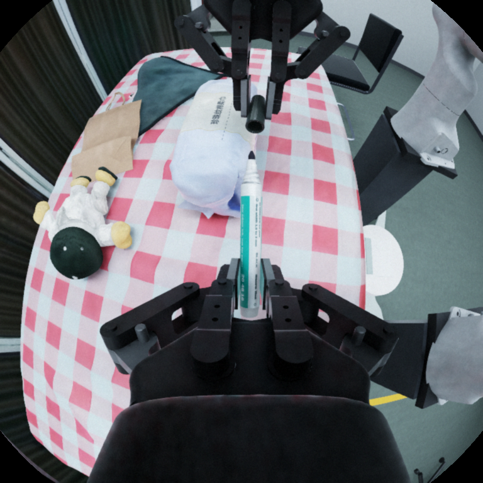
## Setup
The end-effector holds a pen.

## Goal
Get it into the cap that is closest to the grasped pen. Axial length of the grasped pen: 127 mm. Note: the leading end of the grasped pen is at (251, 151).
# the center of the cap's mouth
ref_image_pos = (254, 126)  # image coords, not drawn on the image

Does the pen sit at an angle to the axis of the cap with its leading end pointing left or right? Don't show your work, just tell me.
left
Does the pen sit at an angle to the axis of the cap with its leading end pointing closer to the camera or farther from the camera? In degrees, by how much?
closer, 23.6°
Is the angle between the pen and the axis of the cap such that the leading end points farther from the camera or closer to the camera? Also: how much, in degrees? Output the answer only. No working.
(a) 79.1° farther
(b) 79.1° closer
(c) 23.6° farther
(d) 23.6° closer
d
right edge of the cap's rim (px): (262, 127)
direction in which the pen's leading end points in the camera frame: [0.01, -0.99, -0.10]
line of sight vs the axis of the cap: 41.1°
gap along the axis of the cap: 31 mm
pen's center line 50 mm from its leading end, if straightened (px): (244, 209)
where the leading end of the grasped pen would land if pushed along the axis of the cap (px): (254, 125)
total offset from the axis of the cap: 2 mm
